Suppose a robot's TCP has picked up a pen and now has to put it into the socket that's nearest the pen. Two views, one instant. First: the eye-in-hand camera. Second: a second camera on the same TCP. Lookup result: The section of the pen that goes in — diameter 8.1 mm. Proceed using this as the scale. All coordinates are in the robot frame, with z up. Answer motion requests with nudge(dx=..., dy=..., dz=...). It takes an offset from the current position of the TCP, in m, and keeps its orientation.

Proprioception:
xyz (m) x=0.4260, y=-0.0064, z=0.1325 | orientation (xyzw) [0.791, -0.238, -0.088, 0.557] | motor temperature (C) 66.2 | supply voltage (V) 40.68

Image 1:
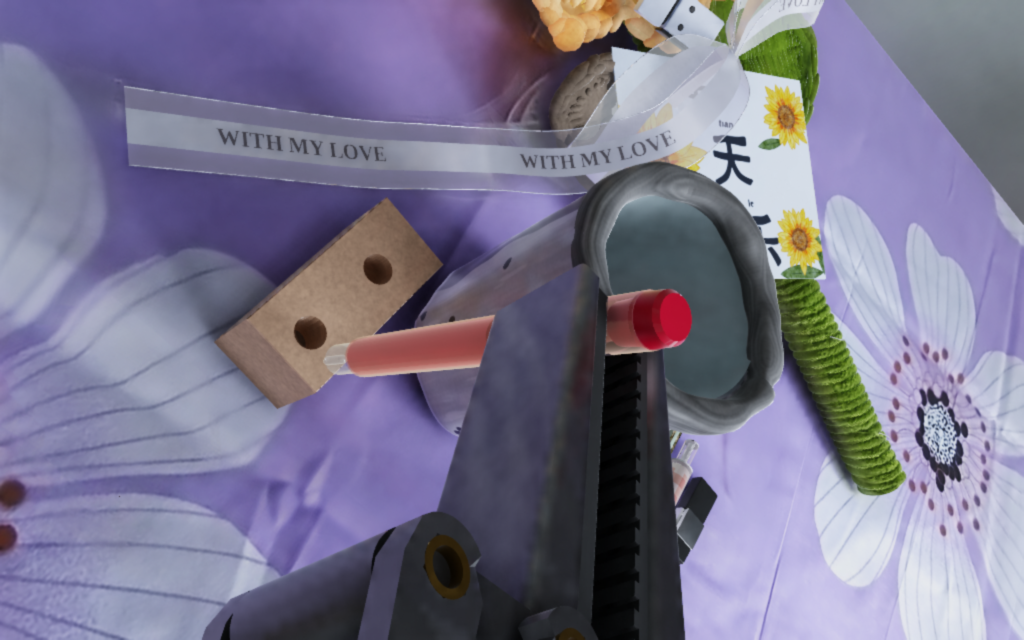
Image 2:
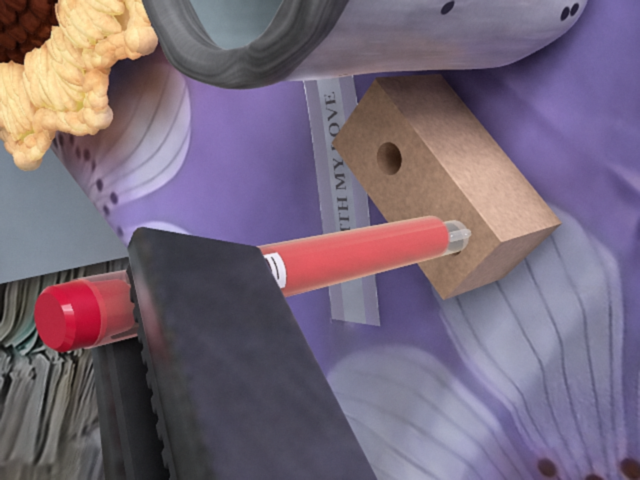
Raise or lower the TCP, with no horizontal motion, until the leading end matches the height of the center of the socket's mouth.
nudge(dx=0.0000, dy=0.0000, dz=-0.0025)
